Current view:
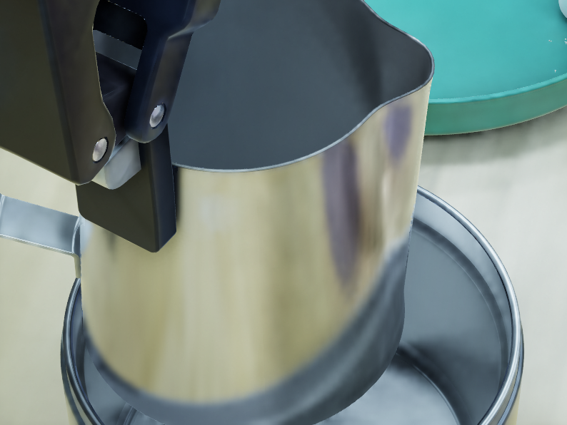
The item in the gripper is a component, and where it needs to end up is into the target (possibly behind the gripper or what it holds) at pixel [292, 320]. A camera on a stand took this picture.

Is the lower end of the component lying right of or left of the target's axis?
Left

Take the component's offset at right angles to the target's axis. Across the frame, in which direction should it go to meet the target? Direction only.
right

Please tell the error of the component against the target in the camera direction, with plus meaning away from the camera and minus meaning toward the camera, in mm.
+2.5 mm

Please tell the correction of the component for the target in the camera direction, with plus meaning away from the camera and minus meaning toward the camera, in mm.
-2.5 mm

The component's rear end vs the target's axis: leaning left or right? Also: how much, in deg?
0°

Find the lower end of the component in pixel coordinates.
(244, 309)

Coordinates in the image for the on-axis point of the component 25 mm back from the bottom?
(241, 242)

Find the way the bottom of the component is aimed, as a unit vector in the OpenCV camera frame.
[-0.02, 0.70, 0.72]

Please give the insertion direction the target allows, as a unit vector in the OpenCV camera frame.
[-0.02, 0.70, 0.72]

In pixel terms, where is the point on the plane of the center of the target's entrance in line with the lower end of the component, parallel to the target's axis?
(244, 314)

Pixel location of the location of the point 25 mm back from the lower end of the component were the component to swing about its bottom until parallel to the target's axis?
(241, 242)
